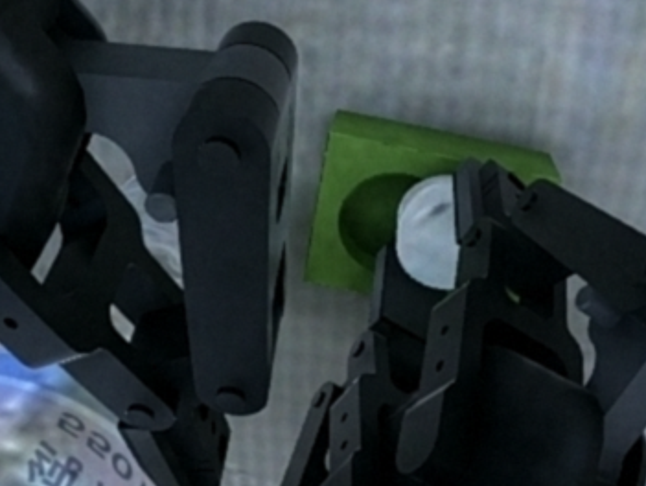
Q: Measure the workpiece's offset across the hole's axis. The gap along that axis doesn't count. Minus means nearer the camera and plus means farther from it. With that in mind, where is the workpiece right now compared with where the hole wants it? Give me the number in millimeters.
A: -4.3 mm
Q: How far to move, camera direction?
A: 4.3 mm away from the camera.
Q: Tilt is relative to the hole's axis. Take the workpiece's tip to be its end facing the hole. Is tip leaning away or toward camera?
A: toward
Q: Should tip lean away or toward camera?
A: away
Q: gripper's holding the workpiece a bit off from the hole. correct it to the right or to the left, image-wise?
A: to the left
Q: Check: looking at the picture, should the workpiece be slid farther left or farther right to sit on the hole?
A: Farther left
